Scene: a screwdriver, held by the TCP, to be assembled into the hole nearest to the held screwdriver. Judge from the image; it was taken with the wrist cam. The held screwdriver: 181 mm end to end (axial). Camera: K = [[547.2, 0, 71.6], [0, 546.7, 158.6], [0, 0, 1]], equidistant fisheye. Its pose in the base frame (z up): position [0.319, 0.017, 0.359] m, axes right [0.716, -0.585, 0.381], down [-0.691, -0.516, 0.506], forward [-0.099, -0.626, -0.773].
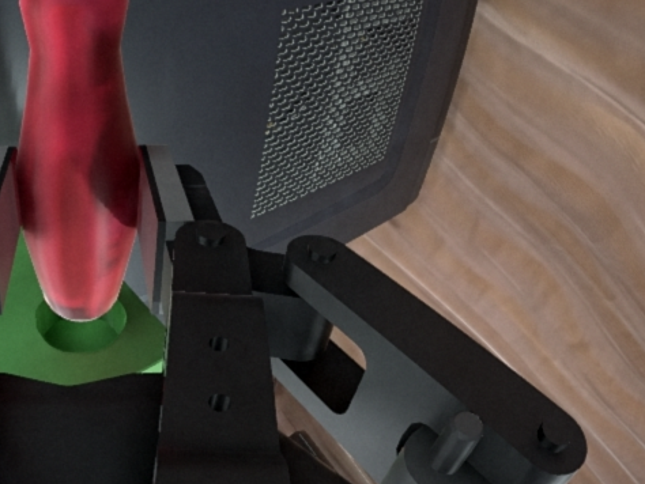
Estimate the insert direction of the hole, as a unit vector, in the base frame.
[-0.61, -0.79, 0.00]

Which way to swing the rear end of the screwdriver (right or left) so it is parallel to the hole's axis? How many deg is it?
0 deg

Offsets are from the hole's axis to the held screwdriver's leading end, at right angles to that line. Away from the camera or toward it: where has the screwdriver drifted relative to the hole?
Toward it

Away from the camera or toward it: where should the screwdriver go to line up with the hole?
Away from it

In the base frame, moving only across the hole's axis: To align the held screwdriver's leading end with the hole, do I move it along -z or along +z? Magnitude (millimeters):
3 mm -z

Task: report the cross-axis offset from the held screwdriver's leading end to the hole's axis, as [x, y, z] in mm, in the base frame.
[0.6, -0.5, -3.2]

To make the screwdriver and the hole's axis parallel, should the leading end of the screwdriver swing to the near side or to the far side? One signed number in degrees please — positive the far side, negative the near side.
-1
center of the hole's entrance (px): (80, 316)
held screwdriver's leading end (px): (81, 301)
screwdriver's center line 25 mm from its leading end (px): (79, 239)
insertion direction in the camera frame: [0.03, 0.83, 0.56]
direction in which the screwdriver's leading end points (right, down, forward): [0.03, 0.82, 0.57]
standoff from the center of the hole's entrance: 11 mm
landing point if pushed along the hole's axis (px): (81, 325)
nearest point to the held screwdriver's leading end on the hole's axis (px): (79, 293)
